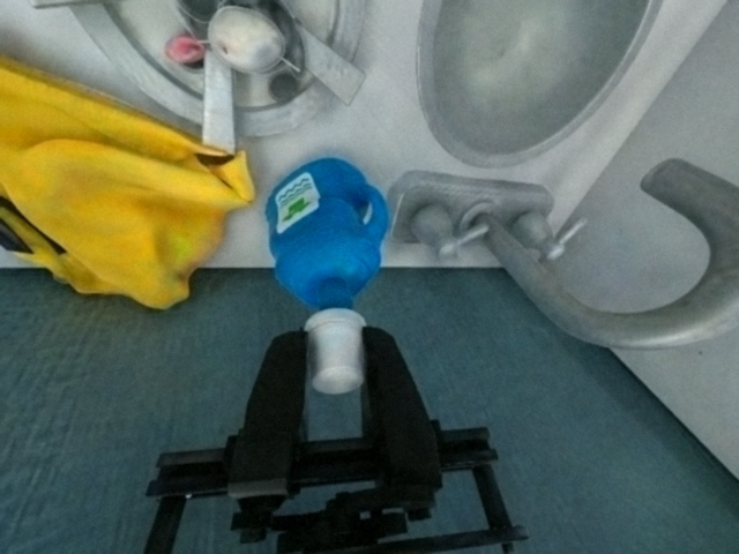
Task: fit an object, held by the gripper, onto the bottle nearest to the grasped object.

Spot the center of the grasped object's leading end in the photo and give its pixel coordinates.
(335, 327)
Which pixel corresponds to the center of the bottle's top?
(336, 307)
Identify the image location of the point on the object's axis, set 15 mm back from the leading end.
(337, 359)
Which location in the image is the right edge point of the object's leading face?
(365, 323)
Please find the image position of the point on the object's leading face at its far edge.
(339, 343)
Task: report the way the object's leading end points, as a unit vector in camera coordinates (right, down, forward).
[-0.12, -0.68, 0.72]
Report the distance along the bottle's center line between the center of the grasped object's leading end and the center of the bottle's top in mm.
12.5 mm
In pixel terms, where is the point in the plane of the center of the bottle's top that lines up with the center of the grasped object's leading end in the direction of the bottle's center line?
(331, 304)
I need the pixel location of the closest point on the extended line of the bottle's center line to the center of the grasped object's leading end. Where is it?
(340, 329)
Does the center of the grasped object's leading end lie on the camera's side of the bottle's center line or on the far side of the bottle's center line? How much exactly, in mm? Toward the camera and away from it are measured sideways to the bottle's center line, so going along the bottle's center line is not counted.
2.7 mm to the camera's side
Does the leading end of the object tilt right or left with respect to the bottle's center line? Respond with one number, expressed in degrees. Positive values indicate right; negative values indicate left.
6
